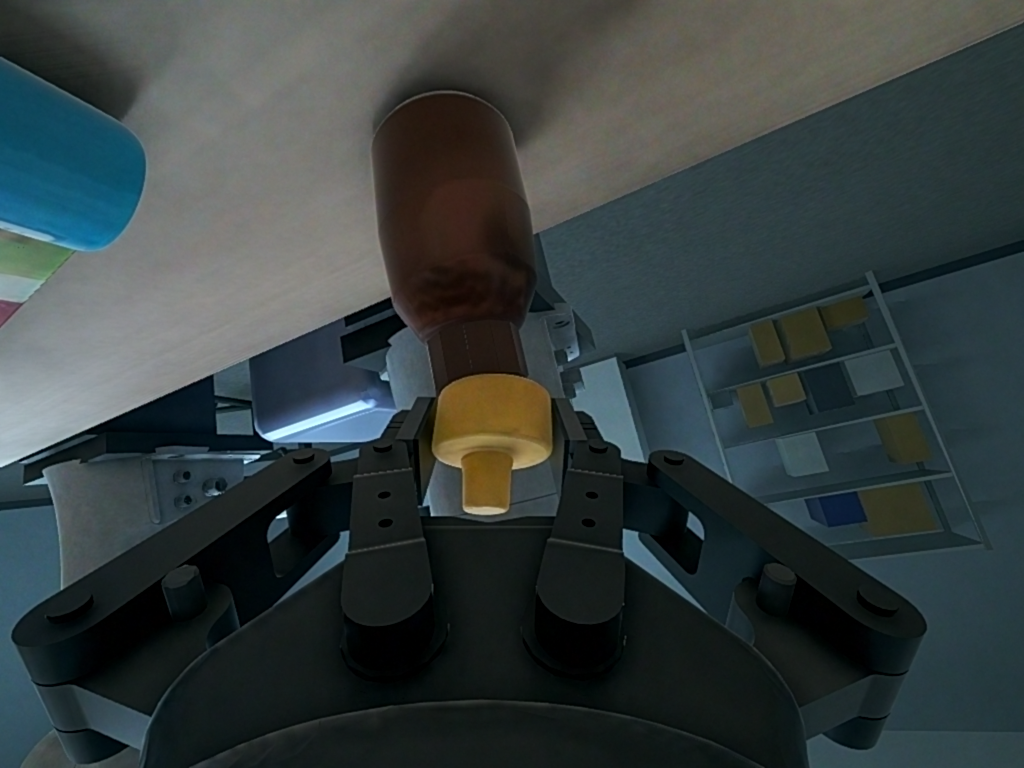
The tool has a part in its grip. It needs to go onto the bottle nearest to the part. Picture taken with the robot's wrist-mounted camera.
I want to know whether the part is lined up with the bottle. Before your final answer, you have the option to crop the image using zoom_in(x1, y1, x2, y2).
zoom_in(370, 320, 590, 540)
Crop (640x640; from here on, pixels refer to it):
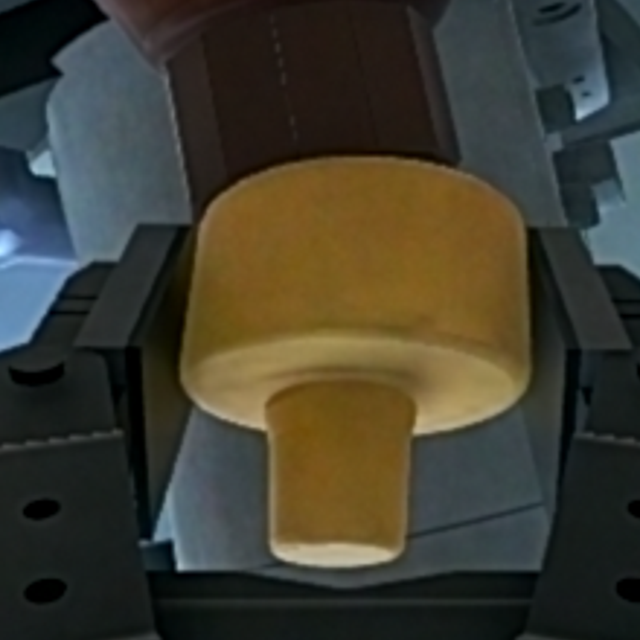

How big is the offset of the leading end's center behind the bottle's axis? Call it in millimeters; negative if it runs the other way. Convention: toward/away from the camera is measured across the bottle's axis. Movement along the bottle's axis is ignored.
-2.3

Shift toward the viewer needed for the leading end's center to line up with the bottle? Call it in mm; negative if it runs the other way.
-2.3

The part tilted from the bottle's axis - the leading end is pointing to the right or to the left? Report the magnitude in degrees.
right, 11°

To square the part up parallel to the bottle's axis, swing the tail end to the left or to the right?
right

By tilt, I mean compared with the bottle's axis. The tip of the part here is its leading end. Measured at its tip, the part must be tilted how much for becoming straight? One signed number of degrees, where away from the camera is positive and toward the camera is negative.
-14°

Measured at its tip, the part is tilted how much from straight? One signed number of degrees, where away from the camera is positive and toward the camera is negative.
+14°

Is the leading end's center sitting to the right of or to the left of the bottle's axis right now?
right

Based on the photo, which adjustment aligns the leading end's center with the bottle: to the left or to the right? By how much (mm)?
left, 3.7 mm
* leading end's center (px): (363, 228)
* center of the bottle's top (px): (325, 191)
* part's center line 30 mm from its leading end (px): (361, 467)
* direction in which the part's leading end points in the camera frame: [-0.01, -0.89, 0.45]
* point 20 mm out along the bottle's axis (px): (357, 345)
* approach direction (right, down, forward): [-0.21, -0.95, 0.22]
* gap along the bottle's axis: 6.1 mm
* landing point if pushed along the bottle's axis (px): (353, 180)
